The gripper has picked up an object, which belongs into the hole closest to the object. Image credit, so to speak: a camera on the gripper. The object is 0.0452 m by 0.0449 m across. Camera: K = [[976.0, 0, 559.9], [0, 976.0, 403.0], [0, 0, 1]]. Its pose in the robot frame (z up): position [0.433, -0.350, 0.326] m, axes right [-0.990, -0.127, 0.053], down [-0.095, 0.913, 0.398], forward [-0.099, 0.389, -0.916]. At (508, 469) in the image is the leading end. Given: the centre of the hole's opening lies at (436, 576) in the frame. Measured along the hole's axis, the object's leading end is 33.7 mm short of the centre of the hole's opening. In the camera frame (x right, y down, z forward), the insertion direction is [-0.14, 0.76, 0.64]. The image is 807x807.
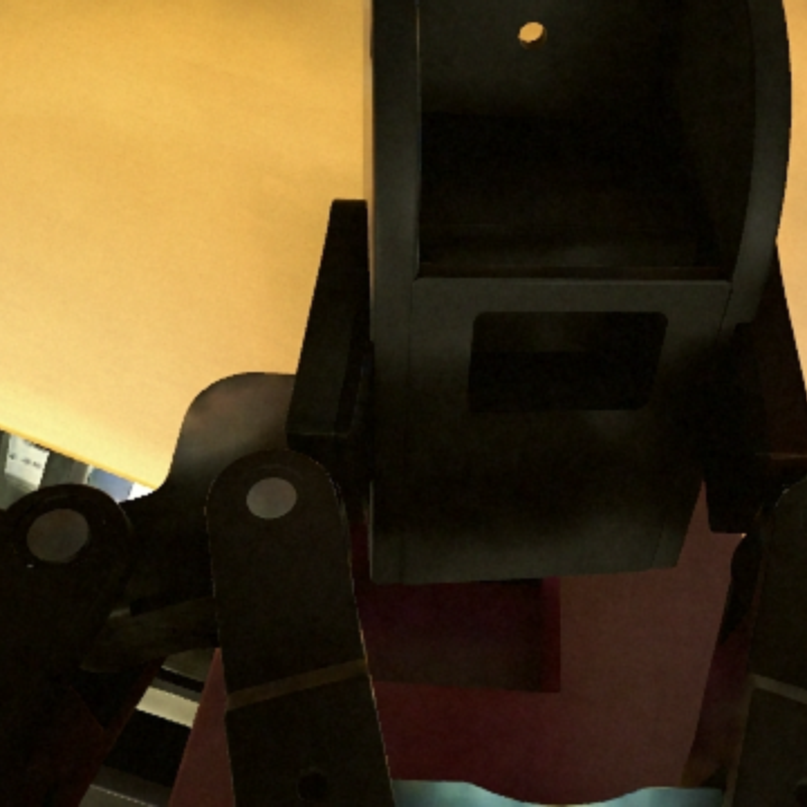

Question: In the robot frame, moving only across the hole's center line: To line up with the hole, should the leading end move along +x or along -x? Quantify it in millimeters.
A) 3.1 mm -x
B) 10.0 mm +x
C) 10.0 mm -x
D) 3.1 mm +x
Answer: B

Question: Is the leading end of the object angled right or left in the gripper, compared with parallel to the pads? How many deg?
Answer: Left, 2°

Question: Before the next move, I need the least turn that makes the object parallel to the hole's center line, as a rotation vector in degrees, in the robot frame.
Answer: [0, 0, 0]

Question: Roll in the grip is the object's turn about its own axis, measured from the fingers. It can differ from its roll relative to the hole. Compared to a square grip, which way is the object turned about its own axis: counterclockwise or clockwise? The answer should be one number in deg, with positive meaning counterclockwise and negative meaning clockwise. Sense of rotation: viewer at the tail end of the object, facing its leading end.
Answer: 9

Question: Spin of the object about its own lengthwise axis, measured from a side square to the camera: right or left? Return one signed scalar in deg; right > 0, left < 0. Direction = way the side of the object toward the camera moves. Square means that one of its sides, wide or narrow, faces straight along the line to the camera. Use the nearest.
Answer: 13

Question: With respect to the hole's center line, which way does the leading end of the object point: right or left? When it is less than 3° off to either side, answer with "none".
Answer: none

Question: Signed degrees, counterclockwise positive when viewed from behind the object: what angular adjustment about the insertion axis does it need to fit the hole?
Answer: -9

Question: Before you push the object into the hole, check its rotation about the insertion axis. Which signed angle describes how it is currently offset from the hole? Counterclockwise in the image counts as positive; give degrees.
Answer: +9°

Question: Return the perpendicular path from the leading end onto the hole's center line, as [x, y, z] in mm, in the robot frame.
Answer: [10.0, -1.4, -4.7]

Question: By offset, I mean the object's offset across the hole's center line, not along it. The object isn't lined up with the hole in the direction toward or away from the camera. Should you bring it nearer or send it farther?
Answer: Farther
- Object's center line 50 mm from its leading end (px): (544, 191)
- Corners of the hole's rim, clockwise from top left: (331, 476), (558, 497), (561, 694), (284, 674)
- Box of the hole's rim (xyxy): [284, 476, 561, 694]
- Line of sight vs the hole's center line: 39°
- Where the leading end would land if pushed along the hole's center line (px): (489, 601)
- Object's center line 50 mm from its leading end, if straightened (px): (548, 191)
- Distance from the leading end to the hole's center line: 11.1 mm
